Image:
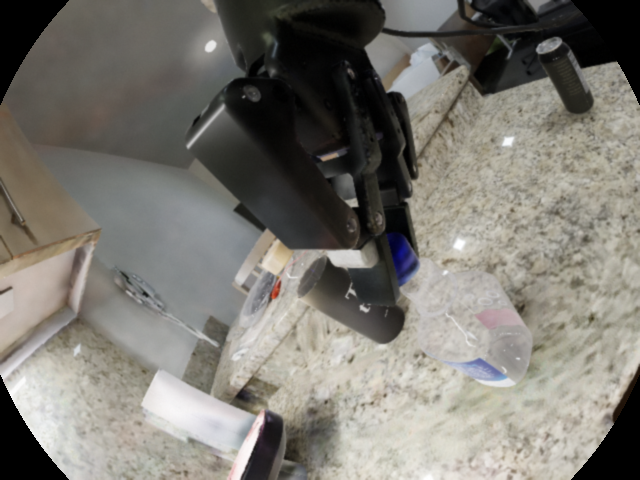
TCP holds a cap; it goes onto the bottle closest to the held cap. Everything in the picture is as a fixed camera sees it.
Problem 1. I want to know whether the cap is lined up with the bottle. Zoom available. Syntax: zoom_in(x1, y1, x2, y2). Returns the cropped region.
zoom_in(340, 220, 460, 340)
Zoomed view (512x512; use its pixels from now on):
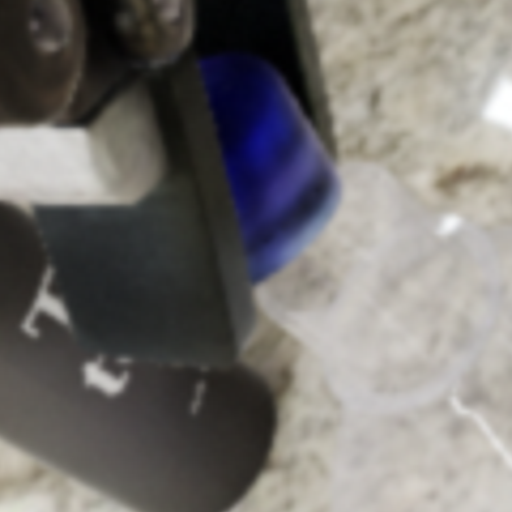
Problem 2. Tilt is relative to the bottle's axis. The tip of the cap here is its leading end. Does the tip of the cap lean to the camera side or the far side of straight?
It leans to the camera side, by 11°.
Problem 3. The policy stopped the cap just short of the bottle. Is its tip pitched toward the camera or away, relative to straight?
Its tip is pitched toward the camera.
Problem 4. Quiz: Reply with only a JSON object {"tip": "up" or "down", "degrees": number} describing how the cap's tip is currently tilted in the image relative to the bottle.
{"tip": "down", "degrees": 19}
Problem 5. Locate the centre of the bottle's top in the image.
(325, 241)
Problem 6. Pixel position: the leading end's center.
(237, 238)
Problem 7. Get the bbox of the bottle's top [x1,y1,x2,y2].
[254, 160, 401, 325]
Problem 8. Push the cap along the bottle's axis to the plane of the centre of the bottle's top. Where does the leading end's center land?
(298, 285)
